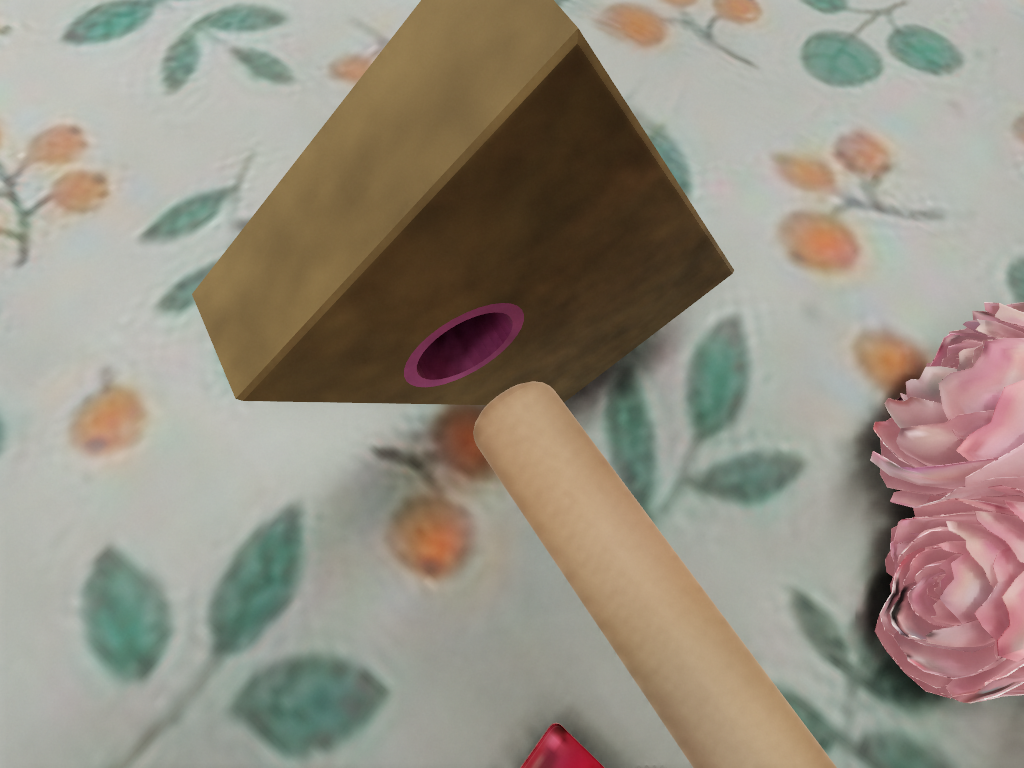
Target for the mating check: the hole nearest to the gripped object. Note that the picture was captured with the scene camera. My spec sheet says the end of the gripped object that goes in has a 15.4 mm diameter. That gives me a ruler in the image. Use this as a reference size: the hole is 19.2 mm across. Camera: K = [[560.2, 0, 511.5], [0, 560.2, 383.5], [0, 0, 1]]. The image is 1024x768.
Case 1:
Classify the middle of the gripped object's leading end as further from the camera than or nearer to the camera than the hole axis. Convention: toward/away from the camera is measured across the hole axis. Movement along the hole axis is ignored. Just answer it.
Nearer
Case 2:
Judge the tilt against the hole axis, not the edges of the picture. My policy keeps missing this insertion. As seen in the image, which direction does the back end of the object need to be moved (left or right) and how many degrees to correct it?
Left, 4 degrees
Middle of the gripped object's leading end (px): (501, 397)
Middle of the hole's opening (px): (465, 347)
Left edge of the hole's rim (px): (419, 375)
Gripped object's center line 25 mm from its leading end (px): (592, 526)
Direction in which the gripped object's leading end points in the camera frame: [-0.56, -0.77, 0.29]
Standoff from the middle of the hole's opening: 12.6 mm
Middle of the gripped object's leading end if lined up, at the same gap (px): (500, 405)
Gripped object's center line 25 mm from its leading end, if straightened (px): (582, 533)
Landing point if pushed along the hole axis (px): (465, 337)
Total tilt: 4 degrees
